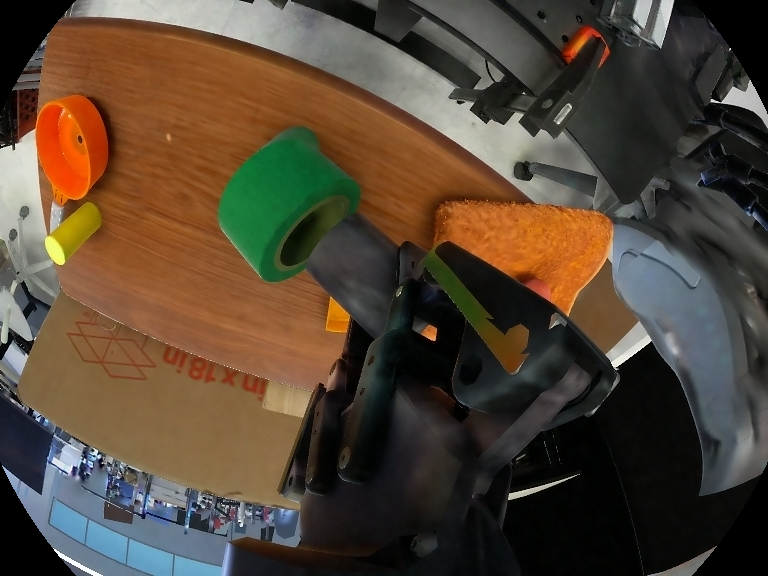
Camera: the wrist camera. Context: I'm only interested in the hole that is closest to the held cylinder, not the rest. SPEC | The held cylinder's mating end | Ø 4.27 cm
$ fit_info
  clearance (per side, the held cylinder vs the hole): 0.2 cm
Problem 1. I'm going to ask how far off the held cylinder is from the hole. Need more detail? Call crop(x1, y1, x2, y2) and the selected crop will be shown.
crop(230, 100, 460, 330)
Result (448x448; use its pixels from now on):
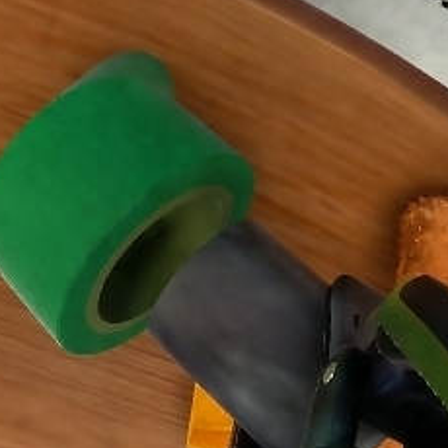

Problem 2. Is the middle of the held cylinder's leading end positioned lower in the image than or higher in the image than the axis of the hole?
higher

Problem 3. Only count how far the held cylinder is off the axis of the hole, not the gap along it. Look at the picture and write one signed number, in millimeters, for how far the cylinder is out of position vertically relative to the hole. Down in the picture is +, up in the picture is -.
-4.7 mm

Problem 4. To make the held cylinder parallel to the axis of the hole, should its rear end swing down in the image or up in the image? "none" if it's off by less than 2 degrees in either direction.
none

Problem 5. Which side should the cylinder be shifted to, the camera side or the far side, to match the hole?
The far side, 2.8 mm.

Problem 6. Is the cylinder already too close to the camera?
Yes

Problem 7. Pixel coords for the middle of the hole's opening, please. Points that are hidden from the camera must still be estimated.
[162, 262]

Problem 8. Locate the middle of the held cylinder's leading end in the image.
[205, 280]

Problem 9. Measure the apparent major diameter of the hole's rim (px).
167

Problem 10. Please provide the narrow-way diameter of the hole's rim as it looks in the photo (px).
63

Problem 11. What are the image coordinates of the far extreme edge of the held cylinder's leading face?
[219, 296]

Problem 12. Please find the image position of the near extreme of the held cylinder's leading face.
[187, 260]

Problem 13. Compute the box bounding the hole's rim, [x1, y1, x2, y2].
[98, 197, 222, 323]

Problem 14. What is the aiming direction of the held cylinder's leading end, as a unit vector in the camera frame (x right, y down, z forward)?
[-0.73, -0.68, 0.08]

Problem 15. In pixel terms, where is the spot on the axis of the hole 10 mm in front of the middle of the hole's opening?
[186, 285]

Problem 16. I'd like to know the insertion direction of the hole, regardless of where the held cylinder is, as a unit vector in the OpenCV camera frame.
[-0.71, -0.69, 0.09]

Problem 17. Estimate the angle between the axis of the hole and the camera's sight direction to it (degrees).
68

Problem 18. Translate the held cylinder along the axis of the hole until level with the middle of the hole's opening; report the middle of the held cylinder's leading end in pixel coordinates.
[172, 247]

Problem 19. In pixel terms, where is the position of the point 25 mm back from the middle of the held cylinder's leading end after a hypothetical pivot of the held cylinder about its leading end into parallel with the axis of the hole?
[270, 344]
